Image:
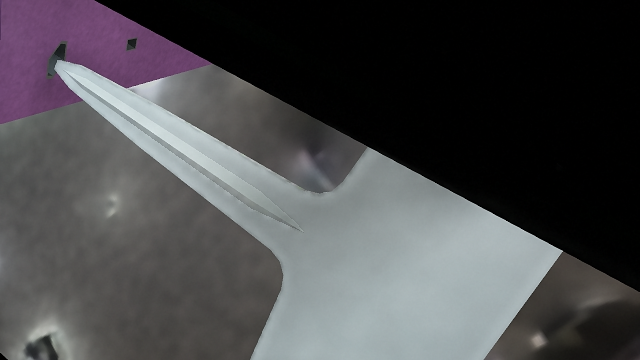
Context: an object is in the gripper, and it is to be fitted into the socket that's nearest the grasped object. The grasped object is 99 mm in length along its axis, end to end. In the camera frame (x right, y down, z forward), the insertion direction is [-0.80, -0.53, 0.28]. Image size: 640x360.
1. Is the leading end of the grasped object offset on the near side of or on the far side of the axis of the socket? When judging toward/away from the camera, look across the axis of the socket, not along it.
near side
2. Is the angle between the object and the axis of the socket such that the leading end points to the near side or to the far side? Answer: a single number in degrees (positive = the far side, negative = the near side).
-4
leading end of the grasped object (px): (57, 64)
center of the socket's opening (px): (56, 59)
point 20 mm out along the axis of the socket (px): (122, 106)
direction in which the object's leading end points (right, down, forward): [-0.82, -0.53, 0.21]
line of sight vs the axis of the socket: 48°
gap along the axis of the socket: 5.4 mm
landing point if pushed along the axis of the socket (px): (39, 52)
